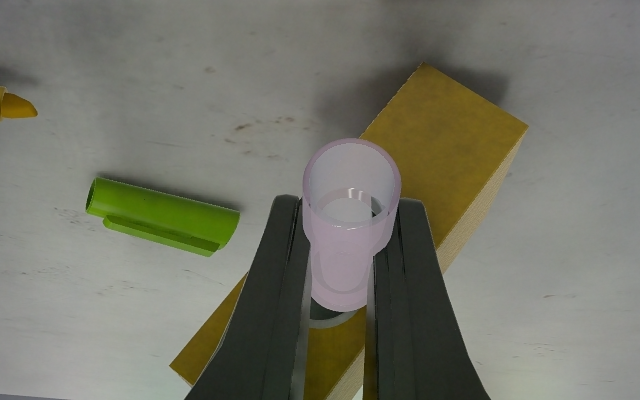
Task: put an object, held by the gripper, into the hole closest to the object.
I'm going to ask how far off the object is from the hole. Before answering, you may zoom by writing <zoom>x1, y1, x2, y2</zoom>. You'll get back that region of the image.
<zoom>220, 100, 460, 340</zoom>
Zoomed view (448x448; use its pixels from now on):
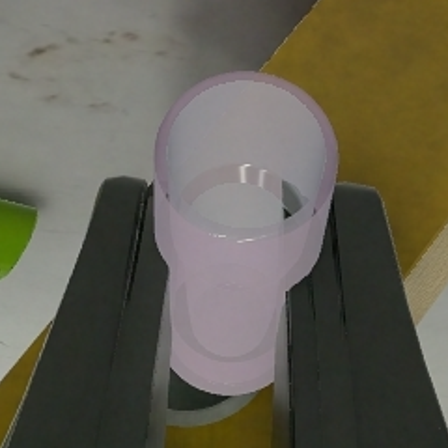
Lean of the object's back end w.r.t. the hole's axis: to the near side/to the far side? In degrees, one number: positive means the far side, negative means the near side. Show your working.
If it were straight, the object would be seen about 18° from end-on
It's seen about 16° from end-on
Its back end leans 18 - 16 = 2° to the near side, so its leading end points to the far side
So: -2
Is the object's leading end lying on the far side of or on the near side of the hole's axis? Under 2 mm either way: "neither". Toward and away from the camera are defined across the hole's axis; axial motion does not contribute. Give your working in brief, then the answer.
Leading end at (229, 323), hole at (186, 337)
Gap along the axis ≈ 5.5 mm
Pushed straight in, it lands at (228, 341)
Its miss has a component of 4.6 px to the near side
Scale that way ≈ 10.37 px/mm
Offset = 4.6 / 10.37 = 0.4 mm
So: neither
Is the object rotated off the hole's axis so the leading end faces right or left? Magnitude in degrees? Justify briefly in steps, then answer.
Leading end at (229, 323)
30 mm back along its center line: (240, 207)
If it were straight, that would be at (232, 190)
The difference has a component of 8.1 px right
At about 14.41 px/mm, that's 8.1 / 14.41 = 0.6 mm
Its back end leans asin(0.6 / 30) = 1° that way, so its leading end points left
So: Left, 1 degree
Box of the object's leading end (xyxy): [155, 253, 303, 396]
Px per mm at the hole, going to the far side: 10.4
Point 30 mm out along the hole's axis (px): (178, 215)
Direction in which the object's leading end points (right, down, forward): [0.00, 0.36, 0.93]
